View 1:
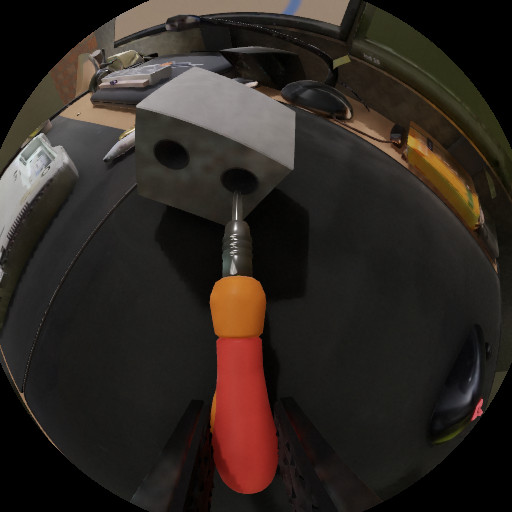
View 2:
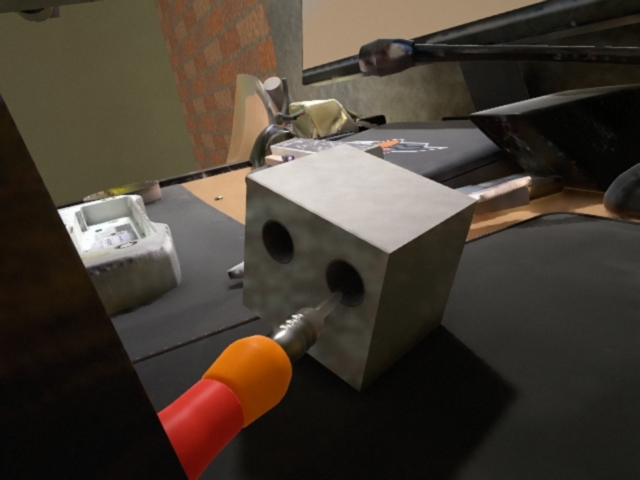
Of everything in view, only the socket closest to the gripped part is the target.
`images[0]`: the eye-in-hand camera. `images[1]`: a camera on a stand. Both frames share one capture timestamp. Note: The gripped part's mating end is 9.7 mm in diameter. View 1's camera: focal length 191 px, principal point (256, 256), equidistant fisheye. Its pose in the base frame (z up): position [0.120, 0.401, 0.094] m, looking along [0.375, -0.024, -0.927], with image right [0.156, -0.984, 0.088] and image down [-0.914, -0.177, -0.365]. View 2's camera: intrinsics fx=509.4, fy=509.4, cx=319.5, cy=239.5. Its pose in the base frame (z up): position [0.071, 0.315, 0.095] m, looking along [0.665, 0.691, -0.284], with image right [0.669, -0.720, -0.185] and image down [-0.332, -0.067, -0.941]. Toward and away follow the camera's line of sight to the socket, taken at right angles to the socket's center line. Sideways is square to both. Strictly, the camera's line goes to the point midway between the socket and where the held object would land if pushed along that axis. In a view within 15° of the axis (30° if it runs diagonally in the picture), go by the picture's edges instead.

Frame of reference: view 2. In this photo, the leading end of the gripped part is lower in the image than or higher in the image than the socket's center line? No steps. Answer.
Lower
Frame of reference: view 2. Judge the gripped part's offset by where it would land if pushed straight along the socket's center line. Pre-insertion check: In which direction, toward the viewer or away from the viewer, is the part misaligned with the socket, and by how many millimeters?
Away from the viewer, 1.4 mm
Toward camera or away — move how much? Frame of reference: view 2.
1.4 mm toward the camera.
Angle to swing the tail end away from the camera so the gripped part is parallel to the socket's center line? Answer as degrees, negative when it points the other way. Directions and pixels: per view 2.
9
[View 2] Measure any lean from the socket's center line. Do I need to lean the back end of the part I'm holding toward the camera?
No.
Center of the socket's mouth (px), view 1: (239, 182)
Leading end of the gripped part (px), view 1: (237, 188)
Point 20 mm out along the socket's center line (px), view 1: (227, 226)
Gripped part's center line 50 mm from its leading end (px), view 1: (238, 329)
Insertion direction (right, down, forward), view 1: [0.16, -0.91, 0.38]
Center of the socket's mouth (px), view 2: (344, 283)
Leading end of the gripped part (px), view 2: (341, 292)
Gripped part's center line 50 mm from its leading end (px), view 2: (228, 397)
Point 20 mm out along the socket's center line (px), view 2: (296, 312)
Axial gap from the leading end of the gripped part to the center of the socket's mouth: 1.6 mm
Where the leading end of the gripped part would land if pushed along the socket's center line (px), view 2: (345, 290)
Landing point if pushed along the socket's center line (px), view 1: (238, 185)
